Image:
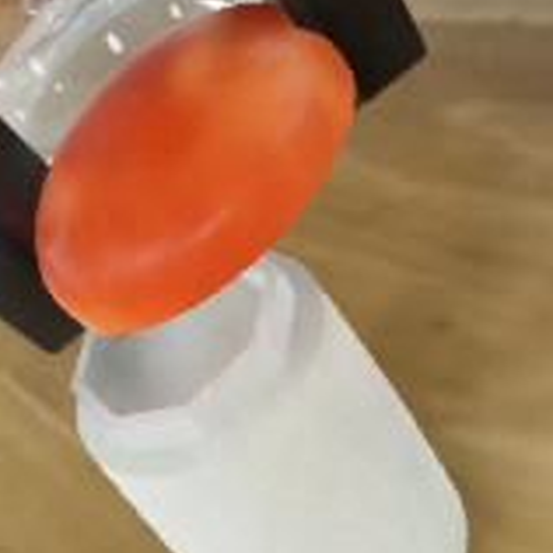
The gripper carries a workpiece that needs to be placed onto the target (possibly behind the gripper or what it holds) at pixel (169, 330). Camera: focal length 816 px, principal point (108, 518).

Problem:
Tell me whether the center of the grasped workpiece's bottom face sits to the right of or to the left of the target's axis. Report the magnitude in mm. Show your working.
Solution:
Leading end at (197, 193), target at (169, 330)
Gap along the axis ≈ 11.4 mm
Pushed straight on, it lands at (254, 284)
Its miss has a component of 96.3 px to the right
Scale that way ≈ 10.67 px/mm
Offset = 96.3 / 10.67 = 9.0 mm
Final answer: 9.0 mm right
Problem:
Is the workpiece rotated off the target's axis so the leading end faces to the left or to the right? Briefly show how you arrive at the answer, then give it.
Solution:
Leading end at (197, 193)
10 mm back along its center line: (120, 103)
If it were straight, that would be at (136, 95)
The difference has a component of 16.8 px to the left
At about 13.68 px/mm, that's 16.8 / 13.68 = 1.2 mm
Its rear end leans asin(1.2 / 10) = 7° that way, so its leading end points to the right
Final answer: right
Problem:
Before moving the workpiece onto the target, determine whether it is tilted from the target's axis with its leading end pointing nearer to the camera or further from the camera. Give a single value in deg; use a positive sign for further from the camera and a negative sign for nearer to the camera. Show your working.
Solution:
Leading end at (197, 193)
10 mm back along its center line: (120, 103)
If it were straight, that would be at (136, 95)
The difference has a component of 5.6 px further from the camera
At about 5.77 px/mm, that's 5.6 / 5.77 = 1.0 mm
Its rear end leans asin(1.0 / 10) = 6° that way, so its leading end points nearer to the camera
Final answer: -6
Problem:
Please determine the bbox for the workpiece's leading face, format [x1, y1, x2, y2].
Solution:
[72, 51, 357, 336]
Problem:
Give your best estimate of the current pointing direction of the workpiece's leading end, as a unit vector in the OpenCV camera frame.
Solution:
[0.66, 0.47, 0.59]
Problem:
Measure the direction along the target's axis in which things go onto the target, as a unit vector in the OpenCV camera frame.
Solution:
[0.54, 0.47, 0.70]
